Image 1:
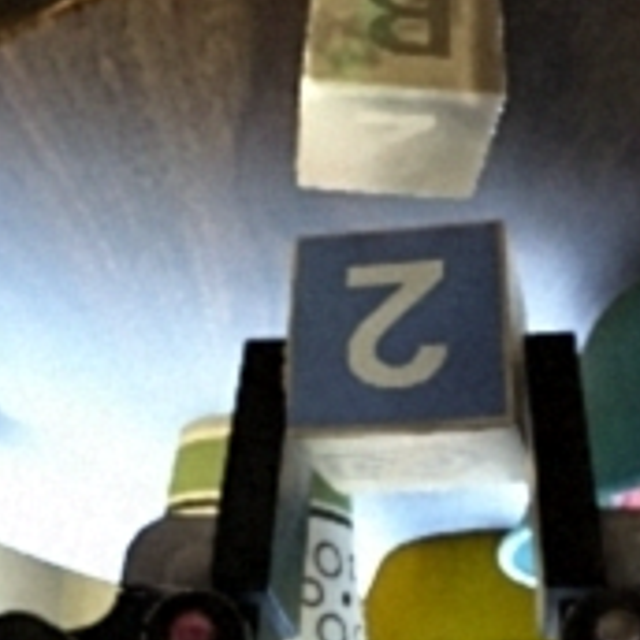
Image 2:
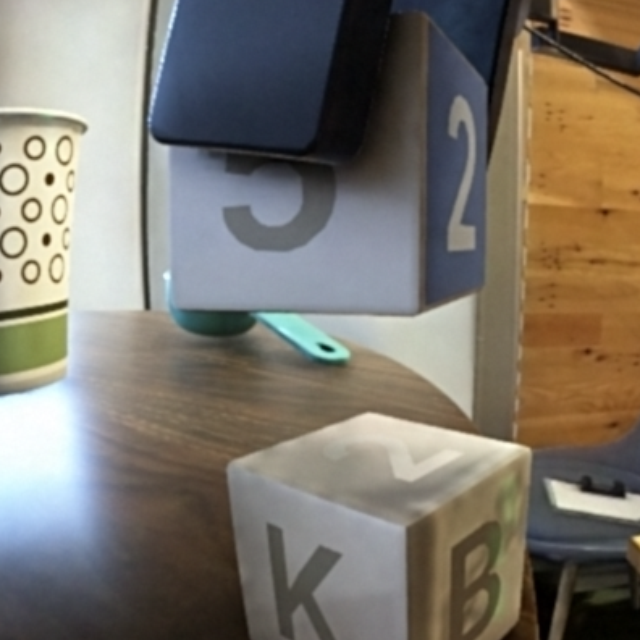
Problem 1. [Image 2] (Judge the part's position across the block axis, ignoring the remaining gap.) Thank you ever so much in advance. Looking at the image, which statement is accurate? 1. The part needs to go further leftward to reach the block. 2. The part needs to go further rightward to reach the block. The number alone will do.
2
